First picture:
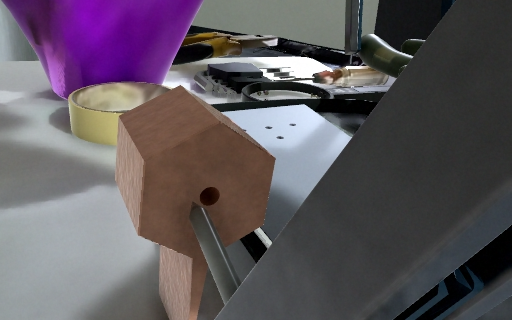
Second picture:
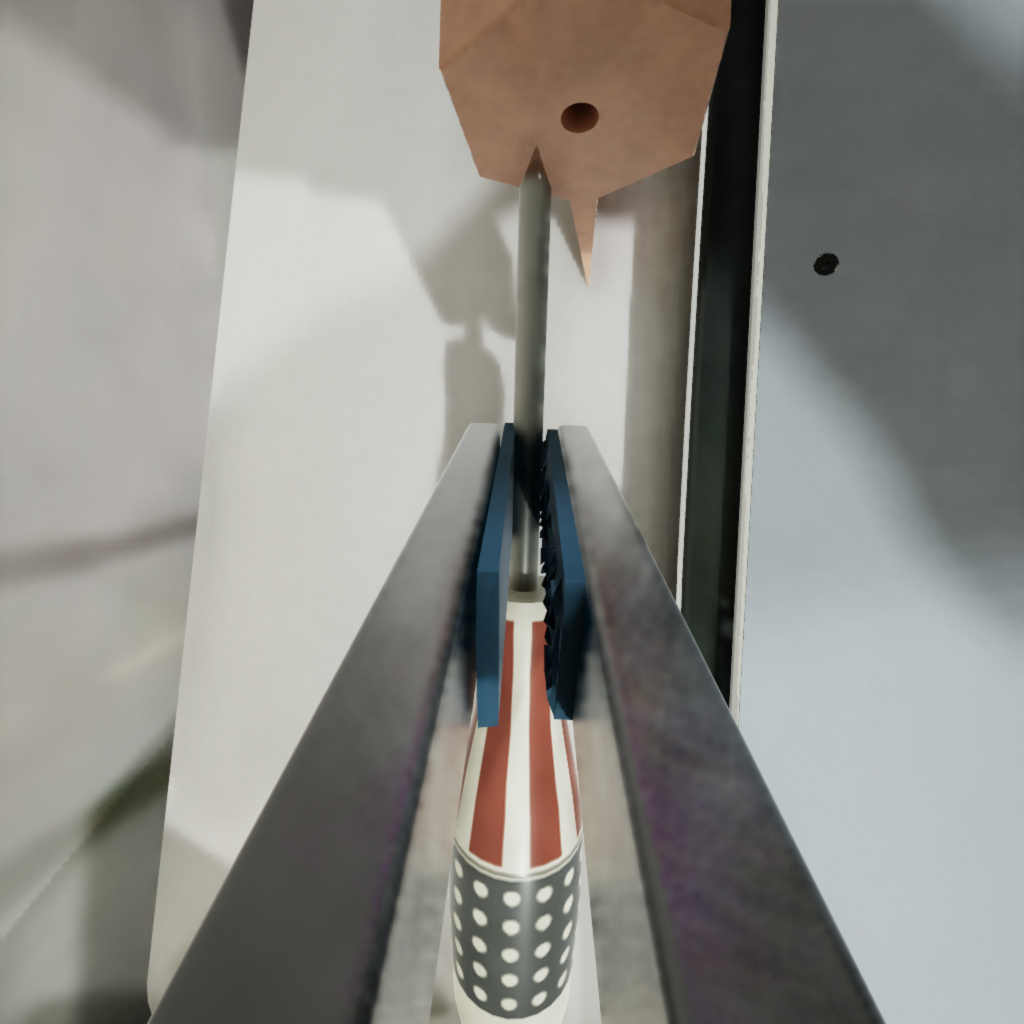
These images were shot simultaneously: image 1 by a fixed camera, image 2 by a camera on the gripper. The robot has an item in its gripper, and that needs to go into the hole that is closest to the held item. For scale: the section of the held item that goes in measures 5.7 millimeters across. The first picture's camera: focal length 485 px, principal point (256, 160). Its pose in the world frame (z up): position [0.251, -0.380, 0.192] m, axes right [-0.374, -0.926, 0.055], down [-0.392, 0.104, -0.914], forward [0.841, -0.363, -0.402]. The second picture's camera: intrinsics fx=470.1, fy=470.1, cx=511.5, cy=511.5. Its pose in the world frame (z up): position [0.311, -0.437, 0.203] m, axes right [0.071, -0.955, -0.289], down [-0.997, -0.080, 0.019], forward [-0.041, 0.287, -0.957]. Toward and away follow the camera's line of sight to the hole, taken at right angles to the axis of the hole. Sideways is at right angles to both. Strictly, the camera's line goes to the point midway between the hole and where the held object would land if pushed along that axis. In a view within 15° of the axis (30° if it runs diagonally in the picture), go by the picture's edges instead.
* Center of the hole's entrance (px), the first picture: (209, 196)
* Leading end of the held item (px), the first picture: (192, 201)
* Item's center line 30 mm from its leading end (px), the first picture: (224, 274)
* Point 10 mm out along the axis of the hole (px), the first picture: (221, 212)
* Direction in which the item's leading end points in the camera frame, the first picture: [-0.36, -0.53, 0.77]
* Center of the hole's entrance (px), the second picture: (579, 118)
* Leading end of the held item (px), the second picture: (536, 144)
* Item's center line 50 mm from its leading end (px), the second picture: (526, 441)
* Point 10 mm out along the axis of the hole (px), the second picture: (577, 178)
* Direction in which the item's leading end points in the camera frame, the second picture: [0.03, -0.98, -0.19]
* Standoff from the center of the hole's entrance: 4 mm
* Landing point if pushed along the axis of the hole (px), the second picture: (537, 118)
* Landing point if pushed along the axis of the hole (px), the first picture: (187, 194)
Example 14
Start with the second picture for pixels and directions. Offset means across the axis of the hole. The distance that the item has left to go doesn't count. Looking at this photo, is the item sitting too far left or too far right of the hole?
It's sitting too far left.
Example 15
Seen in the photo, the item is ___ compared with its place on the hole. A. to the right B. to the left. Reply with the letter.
B
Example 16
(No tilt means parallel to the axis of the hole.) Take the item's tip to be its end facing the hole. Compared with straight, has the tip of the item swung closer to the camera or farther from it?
closer
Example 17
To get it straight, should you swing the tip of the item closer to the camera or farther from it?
farther
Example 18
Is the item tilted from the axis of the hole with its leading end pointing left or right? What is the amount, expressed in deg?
Right, 1°
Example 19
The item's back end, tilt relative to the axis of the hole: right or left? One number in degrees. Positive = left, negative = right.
1
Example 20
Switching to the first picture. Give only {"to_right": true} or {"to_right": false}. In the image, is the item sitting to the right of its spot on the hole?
{"to_right": false}
